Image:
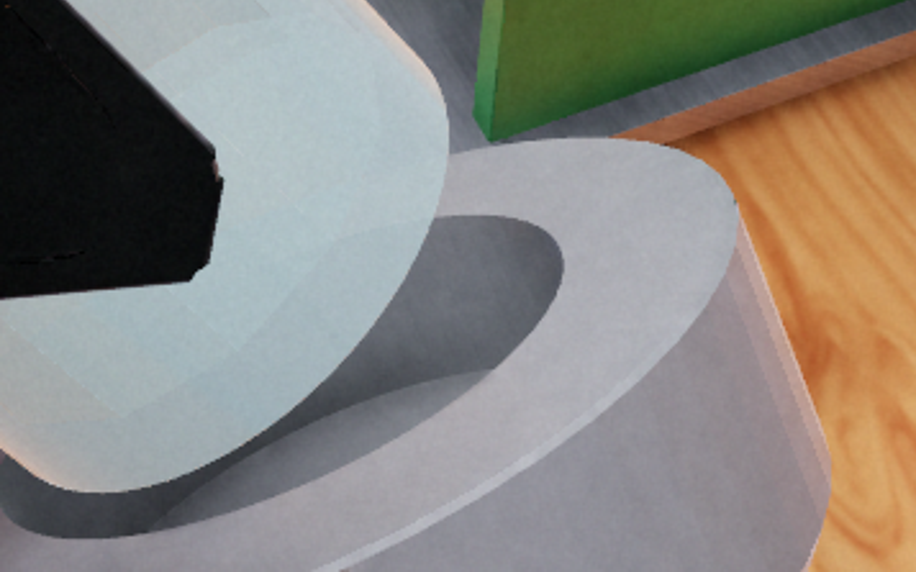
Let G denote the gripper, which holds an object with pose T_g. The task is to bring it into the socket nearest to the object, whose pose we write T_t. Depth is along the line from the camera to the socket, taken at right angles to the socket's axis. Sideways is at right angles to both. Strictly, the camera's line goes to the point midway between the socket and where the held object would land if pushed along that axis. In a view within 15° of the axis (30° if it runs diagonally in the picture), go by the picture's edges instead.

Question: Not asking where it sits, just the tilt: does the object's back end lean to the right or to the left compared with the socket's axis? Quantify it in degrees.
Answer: 19° left
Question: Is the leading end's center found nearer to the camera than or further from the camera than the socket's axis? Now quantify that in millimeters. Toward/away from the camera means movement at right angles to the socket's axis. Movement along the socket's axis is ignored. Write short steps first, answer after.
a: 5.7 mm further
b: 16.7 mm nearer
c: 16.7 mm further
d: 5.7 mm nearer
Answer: Leading end at (217, 251), socket at (282, 363)
Gap along the axis ≈ 12.8 mm
Pushed straight in, it lands at (264, 351)
Its miss has a component of 18.6 px further from the camera
Scale that way ≈ 3.27 px/mm
Offset = 18.6 / 3.27 = 5.7 mm
Answer: a
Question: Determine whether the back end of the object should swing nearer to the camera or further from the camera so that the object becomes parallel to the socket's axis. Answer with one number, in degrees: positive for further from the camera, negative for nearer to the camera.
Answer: +18
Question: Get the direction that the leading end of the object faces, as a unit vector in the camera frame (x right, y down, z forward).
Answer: [0.48, 0.61, 0.63]
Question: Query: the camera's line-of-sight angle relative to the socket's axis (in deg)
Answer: 69
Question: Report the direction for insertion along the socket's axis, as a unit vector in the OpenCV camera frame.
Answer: [0.32, 0.89, 0.33]
